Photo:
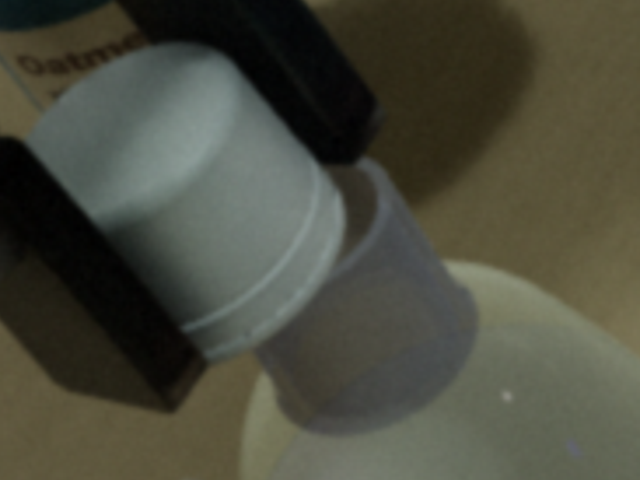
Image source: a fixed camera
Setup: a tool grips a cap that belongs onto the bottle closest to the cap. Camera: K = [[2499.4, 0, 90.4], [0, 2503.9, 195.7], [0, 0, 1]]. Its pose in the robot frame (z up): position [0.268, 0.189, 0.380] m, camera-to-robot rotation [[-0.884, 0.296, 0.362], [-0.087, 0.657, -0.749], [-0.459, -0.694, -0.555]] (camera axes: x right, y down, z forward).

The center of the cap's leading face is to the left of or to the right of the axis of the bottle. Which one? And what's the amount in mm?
Left, 8.8 mm
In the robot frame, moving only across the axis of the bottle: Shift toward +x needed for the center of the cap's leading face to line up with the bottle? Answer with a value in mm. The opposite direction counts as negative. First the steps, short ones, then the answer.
Move to the right ≈ 8.8 mm, along [-0.92, -0.38, 0.00]
Move further from the camera ≈ 2.8 mm, along [0.38, -0.92, 0.00]
x: 8.8 × -0.92 + 2.8 × 0.38 = -7.0 mm
So: -7.0
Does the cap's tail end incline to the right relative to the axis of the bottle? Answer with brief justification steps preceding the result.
Leading end at [228, 267]
20 mm back along its center line: [140, 150]
If it were straight, that would be at [150, 144]
The difference has a component of 12.0 px to the left
At about 9.04 px/mm, that's 12.0 / 9.04 = 1.3 mm
Its tail end leans asin(1.3 / 20) = 4° that way, so its leading end points to the right
So: No
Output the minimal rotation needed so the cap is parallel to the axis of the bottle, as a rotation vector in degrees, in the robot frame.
[1, -4, 0]
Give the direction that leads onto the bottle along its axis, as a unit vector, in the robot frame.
[0.00, 0.00, -1.00]
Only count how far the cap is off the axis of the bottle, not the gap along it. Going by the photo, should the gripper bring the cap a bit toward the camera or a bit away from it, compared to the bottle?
A bit away from the camera, 2.8 mm.
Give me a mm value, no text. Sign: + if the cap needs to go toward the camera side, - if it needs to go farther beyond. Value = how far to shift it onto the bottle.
-2.8
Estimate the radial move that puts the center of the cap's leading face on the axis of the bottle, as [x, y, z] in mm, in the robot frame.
[-7.1, -5.9, 0.0]
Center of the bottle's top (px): [292, 226]
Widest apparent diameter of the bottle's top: 213 px
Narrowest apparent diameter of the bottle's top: 127 px
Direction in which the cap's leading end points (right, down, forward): [0.52, 0.66, 0.54]
